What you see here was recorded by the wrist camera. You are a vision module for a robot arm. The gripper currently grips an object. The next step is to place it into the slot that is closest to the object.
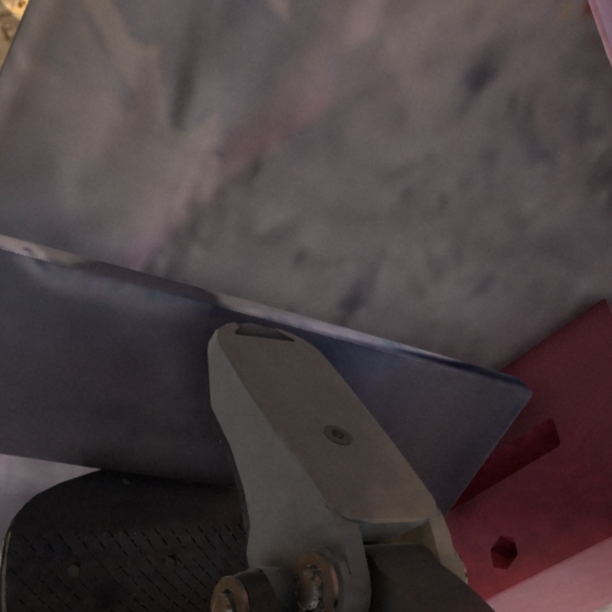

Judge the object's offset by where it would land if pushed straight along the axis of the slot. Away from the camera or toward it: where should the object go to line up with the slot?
Away from it
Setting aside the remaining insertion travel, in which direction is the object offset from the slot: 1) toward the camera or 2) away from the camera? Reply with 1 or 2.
1
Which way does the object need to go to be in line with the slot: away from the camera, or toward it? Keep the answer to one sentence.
It needs to go away from the camera.
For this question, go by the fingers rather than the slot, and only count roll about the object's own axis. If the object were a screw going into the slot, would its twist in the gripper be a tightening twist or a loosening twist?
It would be a loosening twist of 18.3 degrees.
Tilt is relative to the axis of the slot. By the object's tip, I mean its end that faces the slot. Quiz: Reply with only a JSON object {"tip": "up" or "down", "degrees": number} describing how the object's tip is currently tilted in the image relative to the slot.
{"tip": "up", "degrees": 12.9}
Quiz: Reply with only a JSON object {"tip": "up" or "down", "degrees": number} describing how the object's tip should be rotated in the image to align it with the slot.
{"tip": "down", "degrees": 12.9}
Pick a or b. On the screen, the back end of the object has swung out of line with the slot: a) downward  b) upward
a
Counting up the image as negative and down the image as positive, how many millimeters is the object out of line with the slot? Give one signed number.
-4 mm
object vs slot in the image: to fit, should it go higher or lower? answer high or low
low
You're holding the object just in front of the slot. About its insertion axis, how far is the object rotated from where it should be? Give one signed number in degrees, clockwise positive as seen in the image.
-17.7°
